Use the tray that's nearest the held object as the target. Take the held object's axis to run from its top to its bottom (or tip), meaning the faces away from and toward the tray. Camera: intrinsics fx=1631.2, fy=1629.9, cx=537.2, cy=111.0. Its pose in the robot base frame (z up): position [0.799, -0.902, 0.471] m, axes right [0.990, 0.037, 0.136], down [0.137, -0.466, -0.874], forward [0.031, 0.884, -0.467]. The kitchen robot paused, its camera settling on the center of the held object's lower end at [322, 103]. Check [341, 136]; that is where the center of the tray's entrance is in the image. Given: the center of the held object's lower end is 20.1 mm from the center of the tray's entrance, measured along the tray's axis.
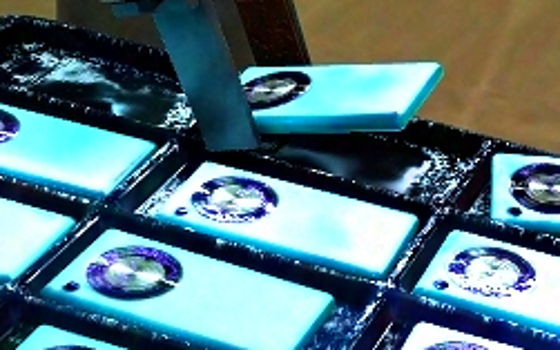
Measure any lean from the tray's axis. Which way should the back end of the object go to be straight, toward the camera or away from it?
Toward the camera, by 2°.

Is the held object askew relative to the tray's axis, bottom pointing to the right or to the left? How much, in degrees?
Right, 18°

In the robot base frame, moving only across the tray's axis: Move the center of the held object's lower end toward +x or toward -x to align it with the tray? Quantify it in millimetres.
+x, 10 mm

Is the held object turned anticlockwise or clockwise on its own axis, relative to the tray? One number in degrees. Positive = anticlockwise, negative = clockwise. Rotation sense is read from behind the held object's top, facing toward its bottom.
-1

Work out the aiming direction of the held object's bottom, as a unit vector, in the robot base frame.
[0.32, 0.00, -0.95]

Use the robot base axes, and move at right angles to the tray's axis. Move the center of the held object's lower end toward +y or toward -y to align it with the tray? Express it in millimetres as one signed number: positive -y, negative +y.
-6

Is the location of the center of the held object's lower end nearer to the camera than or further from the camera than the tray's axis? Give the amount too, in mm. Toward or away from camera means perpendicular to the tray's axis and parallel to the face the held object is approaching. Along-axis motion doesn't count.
Nearer, 5 mm

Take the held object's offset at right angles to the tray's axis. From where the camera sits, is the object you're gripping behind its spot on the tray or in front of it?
In front

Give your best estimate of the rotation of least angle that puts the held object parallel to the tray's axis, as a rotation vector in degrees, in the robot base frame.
[0, 19, 0]

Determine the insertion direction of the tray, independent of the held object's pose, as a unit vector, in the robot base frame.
[0.00, 0.00, -1.00]

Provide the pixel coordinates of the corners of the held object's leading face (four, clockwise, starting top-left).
[250, 77], [446, 73], [402, 132], [197, 134]

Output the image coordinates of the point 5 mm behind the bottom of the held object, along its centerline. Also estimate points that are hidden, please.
[320, 94]

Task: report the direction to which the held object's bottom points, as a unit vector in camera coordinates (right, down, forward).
[0.19, 0.87, 0.46]

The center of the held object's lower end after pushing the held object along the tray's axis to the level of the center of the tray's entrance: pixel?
[319, 140]
